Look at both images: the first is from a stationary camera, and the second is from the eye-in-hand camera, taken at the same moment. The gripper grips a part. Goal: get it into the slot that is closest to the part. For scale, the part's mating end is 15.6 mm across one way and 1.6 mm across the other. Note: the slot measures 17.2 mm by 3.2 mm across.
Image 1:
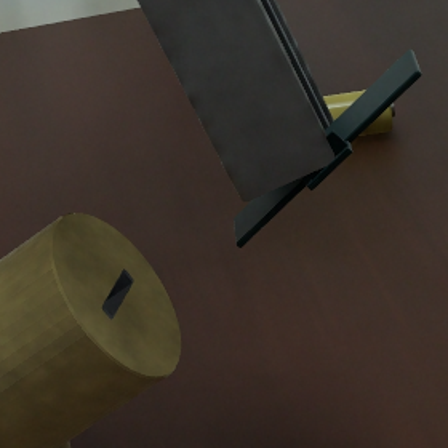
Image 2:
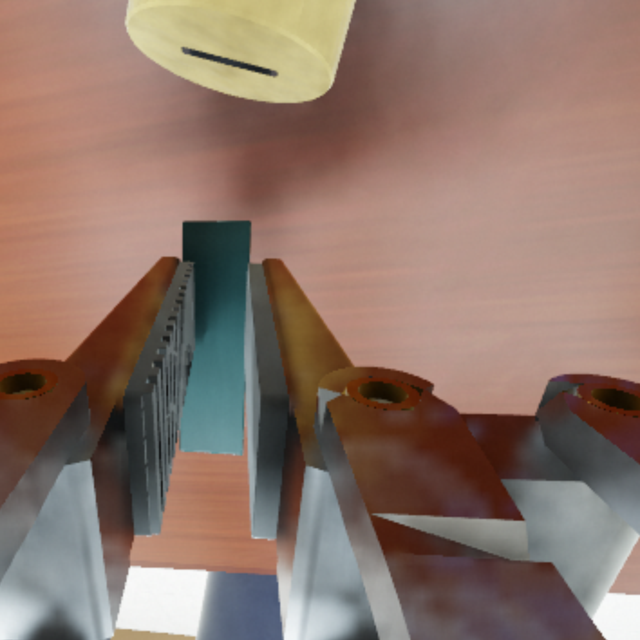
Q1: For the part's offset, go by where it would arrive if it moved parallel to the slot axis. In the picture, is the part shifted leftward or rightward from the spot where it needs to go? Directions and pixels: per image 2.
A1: It's shifted rightward.
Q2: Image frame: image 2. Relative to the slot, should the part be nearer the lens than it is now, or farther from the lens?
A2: Nearer
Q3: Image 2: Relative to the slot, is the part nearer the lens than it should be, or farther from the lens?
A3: Farther
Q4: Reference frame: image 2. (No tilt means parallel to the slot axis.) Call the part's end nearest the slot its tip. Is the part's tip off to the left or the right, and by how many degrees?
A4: The left, 11.9°
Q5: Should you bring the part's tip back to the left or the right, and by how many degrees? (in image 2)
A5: The right, 11.9°
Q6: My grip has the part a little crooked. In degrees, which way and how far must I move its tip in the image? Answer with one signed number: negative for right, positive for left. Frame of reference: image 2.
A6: -11.9°
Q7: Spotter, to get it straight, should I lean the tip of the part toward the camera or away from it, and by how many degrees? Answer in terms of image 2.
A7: Toward the camera, 7.9°
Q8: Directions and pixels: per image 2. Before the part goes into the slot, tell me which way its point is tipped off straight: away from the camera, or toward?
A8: Away
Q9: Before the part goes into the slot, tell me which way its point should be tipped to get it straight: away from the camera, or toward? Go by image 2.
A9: Toward
